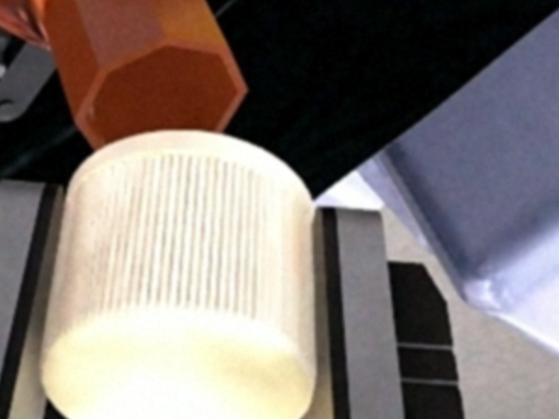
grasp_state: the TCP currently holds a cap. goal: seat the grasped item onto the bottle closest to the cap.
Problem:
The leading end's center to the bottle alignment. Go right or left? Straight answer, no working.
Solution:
Right

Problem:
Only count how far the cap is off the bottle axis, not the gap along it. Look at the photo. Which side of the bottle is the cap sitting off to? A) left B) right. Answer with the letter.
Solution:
A

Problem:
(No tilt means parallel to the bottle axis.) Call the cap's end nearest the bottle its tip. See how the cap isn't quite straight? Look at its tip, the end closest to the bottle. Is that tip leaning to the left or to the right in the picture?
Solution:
Right

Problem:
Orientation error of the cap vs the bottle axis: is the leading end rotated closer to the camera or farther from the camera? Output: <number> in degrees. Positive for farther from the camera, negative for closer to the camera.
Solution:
7

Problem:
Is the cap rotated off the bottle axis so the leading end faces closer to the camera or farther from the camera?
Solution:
Farther

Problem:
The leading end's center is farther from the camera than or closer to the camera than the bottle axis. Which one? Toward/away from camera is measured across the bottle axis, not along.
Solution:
Closer
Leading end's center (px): [191, 211]
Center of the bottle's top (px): [163, 105]
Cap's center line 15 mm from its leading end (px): [183, 313]
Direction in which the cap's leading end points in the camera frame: [0.06, -0.72, 0.69]
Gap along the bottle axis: 18.9 mm
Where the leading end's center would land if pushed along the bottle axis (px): [149, 107]
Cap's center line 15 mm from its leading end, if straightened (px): [231, 309]
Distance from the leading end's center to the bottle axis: 2.0 mm
